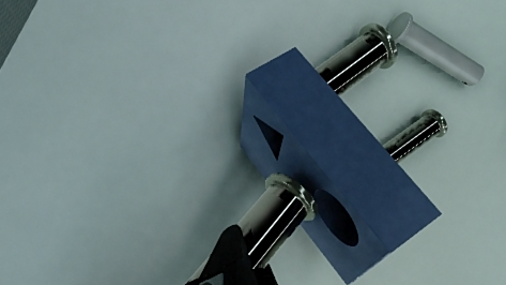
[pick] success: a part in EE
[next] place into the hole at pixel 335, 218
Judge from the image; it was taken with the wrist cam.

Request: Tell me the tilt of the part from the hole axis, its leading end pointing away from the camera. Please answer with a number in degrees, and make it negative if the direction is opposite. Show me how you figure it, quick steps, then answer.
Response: Leading end at [294, 193]
20 mm back along its center line: [265, 228]
If it were straight, that would be at [255, 219]
The difference has a component of 0.7 px closer to the camera
At about 0.6 px/mm, that's 0.7 / 0.6 = 1.2 mm
Its back end leans asin(1.2 / 20) = 3° that way, so its leading end points farther from the camera
Answer: +3
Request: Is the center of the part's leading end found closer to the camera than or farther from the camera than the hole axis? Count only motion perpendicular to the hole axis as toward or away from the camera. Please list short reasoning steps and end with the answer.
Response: Leading end at [294, 193], hole at [335, 218]
Gap along the axis ≈ 5.6 mm
Pushed straight in, it lands at [304, 186]
Its miss has a component of 7.4 px farther from the camera
Scale that way ≈ 0.88 px/mm
Offset = 7.4 / 0.88 = 8.4 mm
Answer: Farther
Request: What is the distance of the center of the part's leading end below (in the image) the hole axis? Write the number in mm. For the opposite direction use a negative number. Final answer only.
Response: -17.7
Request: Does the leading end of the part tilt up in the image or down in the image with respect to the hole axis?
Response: Up
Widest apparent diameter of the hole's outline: 68 px
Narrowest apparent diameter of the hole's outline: 25 px
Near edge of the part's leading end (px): [303, 184]
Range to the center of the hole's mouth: 19.3 cm
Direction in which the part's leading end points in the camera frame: [0.62, -0.70, 0.36]
